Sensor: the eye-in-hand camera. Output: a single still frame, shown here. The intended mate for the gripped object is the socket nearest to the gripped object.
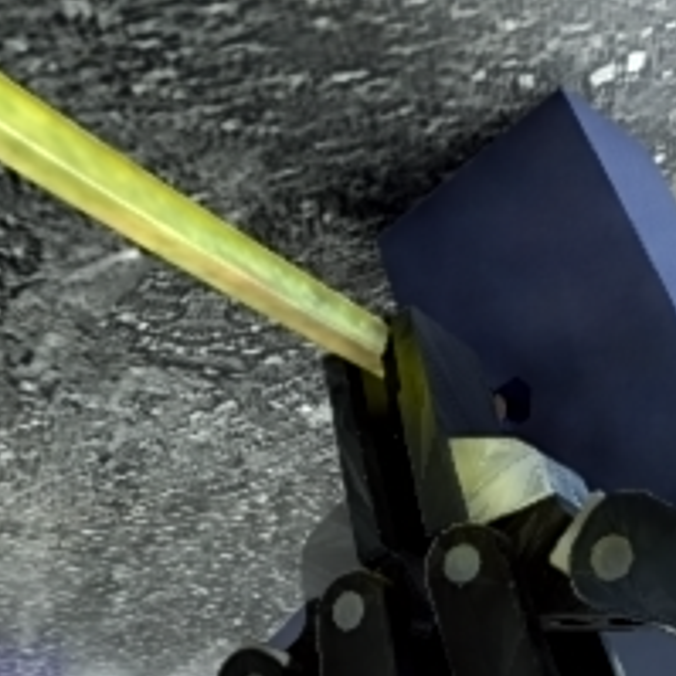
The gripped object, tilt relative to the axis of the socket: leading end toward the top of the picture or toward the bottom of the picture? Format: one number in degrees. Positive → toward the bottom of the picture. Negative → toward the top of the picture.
8
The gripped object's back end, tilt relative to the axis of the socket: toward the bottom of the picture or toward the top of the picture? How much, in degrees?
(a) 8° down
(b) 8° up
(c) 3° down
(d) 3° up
b
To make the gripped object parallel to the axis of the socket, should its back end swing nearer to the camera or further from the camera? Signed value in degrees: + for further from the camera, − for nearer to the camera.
7
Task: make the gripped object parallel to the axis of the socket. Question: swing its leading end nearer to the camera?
Yes
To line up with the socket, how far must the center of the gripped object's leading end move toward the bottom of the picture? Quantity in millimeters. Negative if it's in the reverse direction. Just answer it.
-2.4
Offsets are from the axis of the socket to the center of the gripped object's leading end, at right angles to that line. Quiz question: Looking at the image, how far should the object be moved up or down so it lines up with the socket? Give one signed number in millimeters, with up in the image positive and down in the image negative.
+2.4 mm
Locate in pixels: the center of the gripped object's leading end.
[493, 411]
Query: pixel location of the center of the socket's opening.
[509, 402]
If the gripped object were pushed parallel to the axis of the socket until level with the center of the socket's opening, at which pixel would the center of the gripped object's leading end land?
[506, 414]
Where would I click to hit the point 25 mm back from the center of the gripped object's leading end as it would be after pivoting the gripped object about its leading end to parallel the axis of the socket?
[402, 390]
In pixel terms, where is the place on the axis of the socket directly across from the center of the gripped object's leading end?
[496, 398]
